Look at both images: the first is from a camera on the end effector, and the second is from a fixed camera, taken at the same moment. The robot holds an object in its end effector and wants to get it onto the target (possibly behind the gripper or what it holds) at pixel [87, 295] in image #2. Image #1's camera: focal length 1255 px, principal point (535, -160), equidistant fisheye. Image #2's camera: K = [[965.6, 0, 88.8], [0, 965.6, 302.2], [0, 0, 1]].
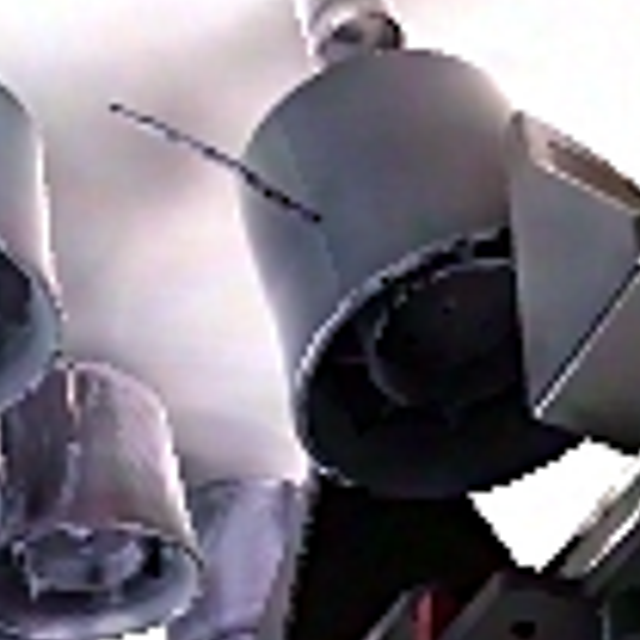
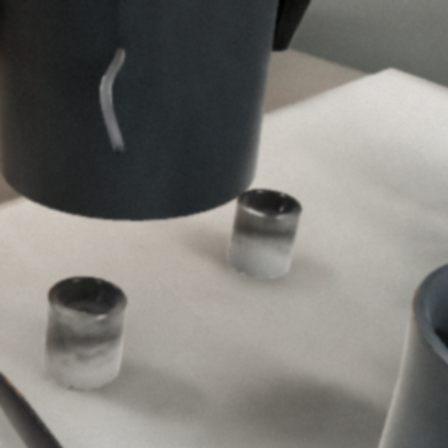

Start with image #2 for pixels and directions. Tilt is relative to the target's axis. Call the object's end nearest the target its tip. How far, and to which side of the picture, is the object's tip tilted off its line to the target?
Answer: 4° to the right
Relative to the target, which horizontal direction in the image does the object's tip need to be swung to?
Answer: Left
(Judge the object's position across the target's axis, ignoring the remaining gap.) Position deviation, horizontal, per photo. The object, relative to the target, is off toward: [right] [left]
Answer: Right
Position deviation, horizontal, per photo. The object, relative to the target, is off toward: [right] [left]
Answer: Right
